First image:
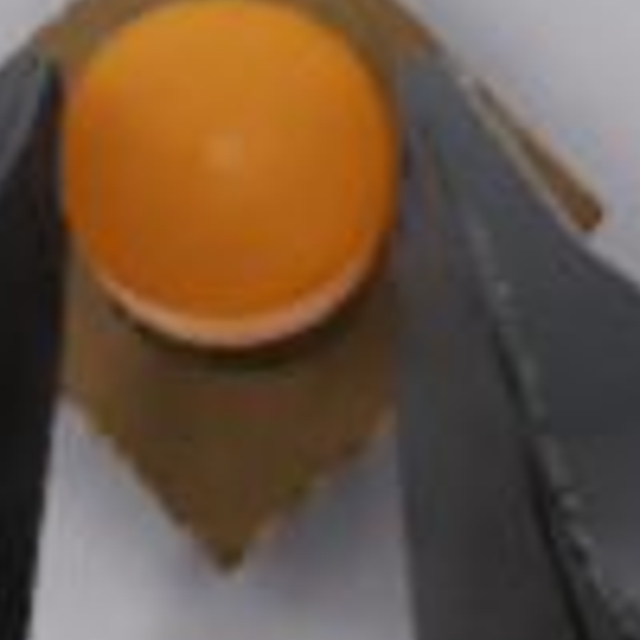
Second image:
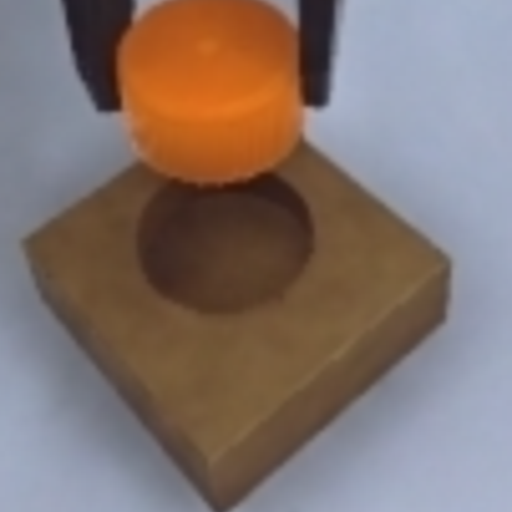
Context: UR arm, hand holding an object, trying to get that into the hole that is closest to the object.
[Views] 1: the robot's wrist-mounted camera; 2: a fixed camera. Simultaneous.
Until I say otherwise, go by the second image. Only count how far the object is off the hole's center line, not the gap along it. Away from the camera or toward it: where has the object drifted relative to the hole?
Away from it
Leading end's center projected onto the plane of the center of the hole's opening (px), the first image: (232, 250)
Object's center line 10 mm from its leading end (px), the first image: (222, 154)
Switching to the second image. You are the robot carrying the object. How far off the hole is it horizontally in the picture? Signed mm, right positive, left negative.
+1.2 mm
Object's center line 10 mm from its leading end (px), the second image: (208, 52)
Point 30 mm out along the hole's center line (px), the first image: (239, 121)
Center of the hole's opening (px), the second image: (223, 233)
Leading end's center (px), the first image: (228, 188)
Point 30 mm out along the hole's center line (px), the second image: (199, 74)
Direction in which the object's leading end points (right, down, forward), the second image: [0.10, 0.74, 0.66]
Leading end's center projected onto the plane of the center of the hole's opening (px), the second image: (231, 219)
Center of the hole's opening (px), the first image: (243, 221)
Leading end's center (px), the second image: (215, 113)
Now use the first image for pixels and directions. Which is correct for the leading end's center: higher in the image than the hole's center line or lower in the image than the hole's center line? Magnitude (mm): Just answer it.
2.2 mm lower
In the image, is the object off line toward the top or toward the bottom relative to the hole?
Toward the bottom
